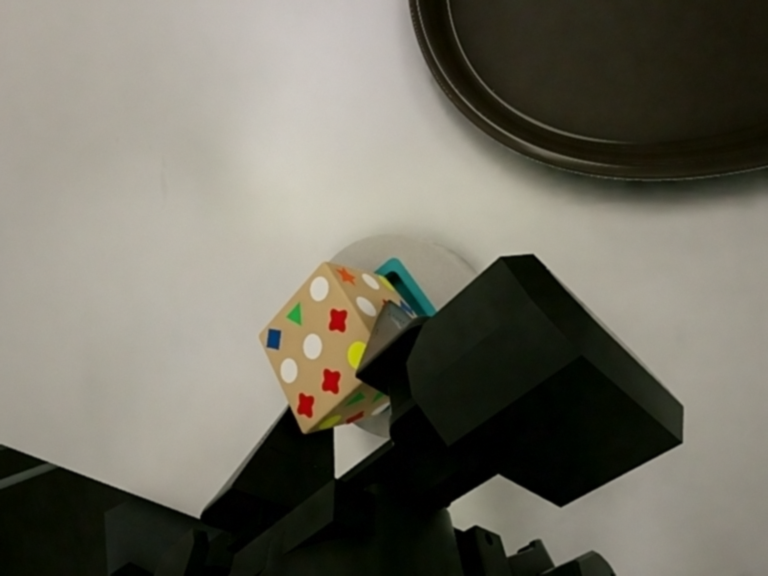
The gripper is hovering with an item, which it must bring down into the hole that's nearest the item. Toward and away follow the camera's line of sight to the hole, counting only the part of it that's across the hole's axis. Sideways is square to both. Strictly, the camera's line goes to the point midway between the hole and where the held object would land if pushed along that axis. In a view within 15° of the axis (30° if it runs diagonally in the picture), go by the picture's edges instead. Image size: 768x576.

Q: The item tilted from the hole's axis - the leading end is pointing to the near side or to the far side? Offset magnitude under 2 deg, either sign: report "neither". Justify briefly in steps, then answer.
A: If it were straight, the item would be seen about 29° from end-on
It's seen about 33° from end-on
Its back end leans 33 - 29 = 4° to the far side, so its leading end points to the near side
=> Near side
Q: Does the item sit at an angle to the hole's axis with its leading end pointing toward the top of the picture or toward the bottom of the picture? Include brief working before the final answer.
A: Leading end at (382, 344)
50 mm back along its center line: (322, 346)
If it were straight, that would be at (331, 363)
The difference has a component of 19.0 px toward the top of the picture
At about 2.21 px/mm, that's 19.0 / 2.21 = 8.6 mm
Its back end leans asin(8.6 / 50) = 10° that way, so its leading end points toward the bottom of the picture
=> Down
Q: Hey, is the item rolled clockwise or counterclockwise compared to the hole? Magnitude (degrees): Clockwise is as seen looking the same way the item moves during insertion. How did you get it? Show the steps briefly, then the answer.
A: Across its leading end, its midline runs from (356, 309) to (411, 384)
Matched to the hole, that would run from (360, 305) to (406, 388)
So it's rolled about 8° counterclockwise
=> 8 deg counterclockwise
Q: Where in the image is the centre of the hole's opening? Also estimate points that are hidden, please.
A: (385, 337)
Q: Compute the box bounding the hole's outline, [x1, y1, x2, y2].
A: [327, 266, 454, 405]
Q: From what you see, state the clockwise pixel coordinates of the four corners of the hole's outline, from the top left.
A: (327, 325), (392, 266), (454, 351), (378, 405)
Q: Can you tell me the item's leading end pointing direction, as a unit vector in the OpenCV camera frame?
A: [0.55, 0.11, 0.83]
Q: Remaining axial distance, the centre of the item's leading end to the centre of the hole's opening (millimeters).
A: 6.8 mm
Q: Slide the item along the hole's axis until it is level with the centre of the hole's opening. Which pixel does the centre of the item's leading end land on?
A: (387, 342)
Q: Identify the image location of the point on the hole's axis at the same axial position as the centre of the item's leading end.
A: (380, 338)
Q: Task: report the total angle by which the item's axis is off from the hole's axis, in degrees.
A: 10
